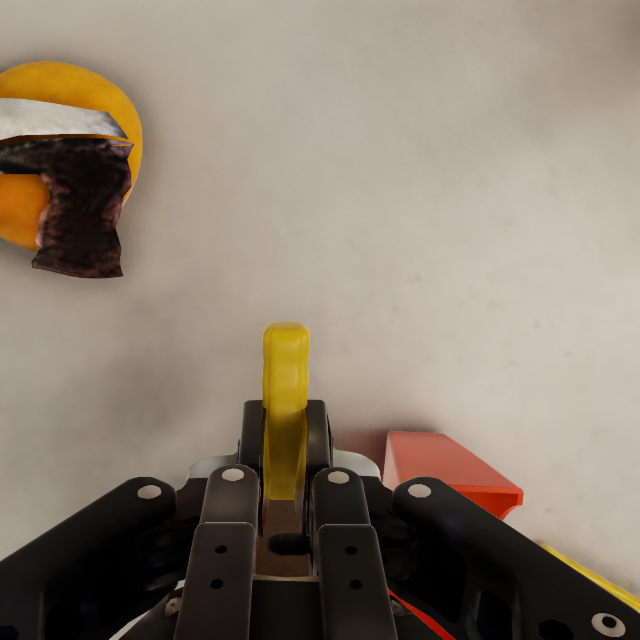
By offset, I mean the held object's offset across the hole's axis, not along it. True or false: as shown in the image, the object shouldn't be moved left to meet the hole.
True
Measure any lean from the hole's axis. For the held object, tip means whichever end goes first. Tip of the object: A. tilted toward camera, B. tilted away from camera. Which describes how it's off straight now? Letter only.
B
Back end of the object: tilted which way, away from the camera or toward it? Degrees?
Toward the camera, 6°
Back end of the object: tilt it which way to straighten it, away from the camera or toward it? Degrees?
Away from the camera, 6°
